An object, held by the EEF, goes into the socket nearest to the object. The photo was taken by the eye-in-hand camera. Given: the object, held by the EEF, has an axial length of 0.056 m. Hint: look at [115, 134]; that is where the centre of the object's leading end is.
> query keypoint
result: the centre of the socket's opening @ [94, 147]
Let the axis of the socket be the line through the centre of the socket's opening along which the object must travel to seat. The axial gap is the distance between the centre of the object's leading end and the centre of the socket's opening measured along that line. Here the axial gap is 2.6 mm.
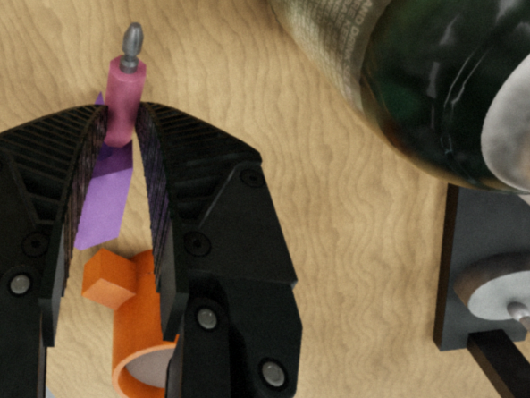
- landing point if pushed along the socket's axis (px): [114, 139]
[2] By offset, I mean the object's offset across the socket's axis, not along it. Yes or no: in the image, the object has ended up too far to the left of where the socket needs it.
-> No
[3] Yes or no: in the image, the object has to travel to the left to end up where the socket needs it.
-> Yes
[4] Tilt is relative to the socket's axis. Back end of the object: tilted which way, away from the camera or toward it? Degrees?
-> Toward the camera, 18.8°
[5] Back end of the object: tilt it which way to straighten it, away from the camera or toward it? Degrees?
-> Away from the camera, 18.8°
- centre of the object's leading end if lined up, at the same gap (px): [95, 142]
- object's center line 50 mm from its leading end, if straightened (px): [137, 14]
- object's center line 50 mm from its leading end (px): [133, 40]
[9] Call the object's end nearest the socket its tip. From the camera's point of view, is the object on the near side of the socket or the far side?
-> The far side.
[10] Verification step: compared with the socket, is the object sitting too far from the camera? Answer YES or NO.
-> YES
